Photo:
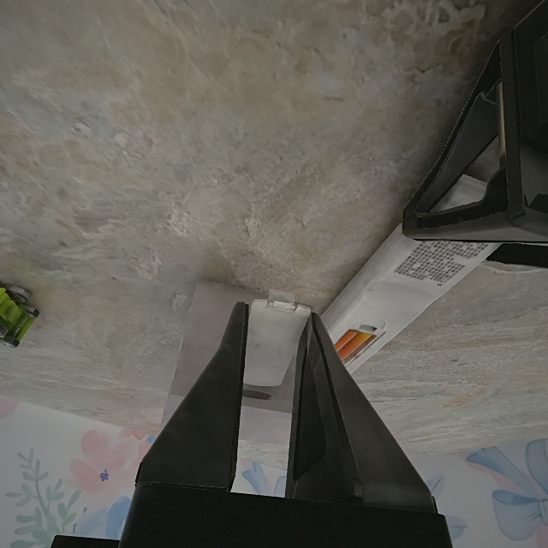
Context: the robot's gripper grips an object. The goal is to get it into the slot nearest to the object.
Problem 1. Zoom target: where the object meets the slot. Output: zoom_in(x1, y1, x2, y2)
zoom_in(180, 290, 330, 440)
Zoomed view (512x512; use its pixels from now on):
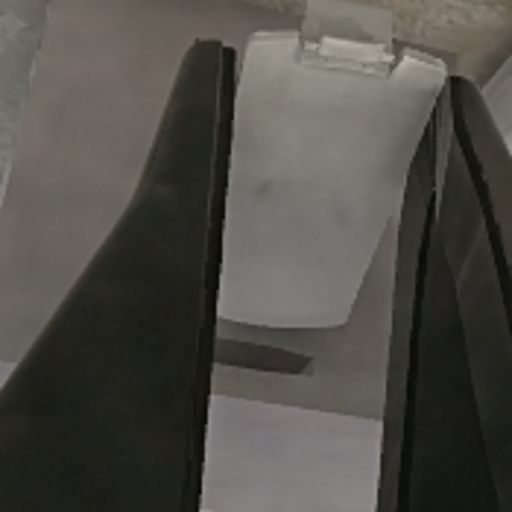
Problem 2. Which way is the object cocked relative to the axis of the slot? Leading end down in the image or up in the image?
Down
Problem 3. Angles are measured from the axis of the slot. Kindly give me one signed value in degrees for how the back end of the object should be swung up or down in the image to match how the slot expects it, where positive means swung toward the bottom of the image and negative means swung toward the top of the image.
+9°
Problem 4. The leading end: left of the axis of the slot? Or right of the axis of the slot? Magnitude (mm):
0.9 mm right
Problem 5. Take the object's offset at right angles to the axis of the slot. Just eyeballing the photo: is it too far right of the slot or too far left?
It's too far right.
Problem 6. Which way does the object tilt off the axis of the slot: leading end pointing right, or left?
Right
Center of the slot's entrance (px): (236, 353)
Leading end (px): (263, 318)
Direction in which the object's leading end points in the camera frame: [-0.20, 0.74, 0.64]
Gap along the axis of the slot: 11.8 mm
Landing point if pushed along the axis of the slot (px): (242, 345)
